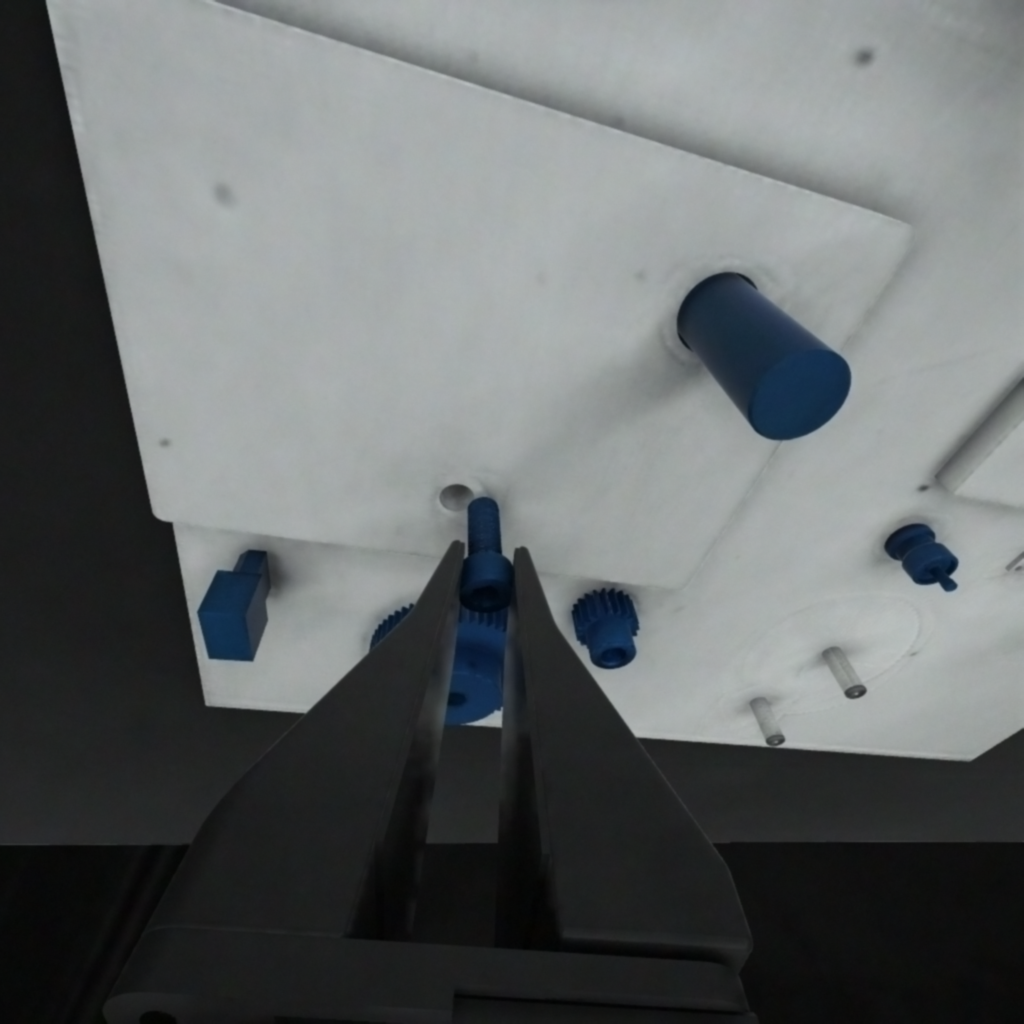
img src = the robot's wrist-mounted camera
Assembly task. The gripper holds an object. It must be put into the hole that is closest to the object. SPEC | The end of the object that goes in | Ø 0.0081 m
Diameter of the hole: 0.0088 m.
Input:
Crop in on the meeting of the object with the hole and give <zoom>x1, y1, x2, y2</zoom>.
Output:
<zoom>410, 460, 560, 610</zoom>
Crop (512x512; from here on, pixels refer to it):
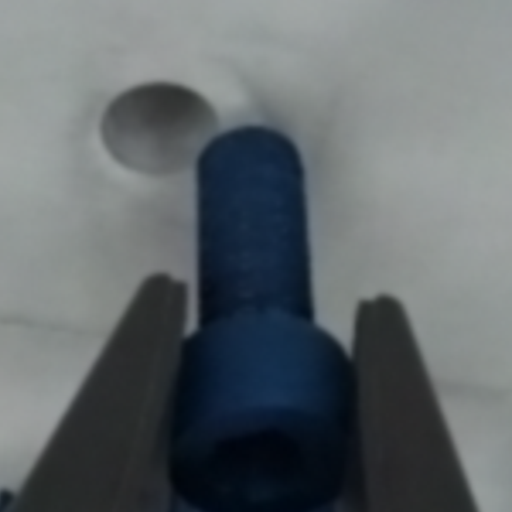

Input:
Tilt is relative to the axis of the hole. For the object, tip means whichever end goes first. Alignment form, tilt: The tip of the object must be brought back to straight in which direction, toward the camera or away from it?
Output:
The tip must be brought back 4° away from the camera.

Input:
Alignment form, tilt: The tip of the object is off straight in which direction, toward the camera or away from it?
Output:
The tip is off straight by 4° toward the camera.

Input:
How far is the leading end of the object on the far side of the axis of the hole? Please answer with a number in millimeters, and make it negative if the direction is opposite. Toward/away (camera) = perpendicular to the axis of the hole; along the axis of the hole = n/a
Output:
1

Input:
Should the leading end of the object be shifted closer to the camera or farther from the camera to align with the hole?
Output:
Closer

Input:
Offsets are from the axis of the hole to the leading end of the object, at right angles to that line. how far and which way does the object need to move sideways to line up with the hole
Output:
7 mm left

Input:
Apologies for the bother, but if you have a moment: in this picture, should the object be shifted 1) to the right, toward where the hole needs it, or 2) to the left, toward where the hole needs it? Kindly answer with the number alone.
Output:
2

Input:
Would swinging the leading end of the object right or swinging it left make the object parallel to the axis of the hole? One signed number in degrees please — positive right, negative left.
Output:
0
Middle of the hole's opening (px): (160, 131)
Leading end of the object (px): (250, 166)
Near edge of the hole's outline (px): (159, 84)
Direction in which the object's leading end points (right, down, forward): [-0.07, -0.69, 0.72]
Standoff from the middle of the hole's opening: 2 mm
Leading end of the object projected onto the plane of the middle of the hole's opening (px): (249, 146)
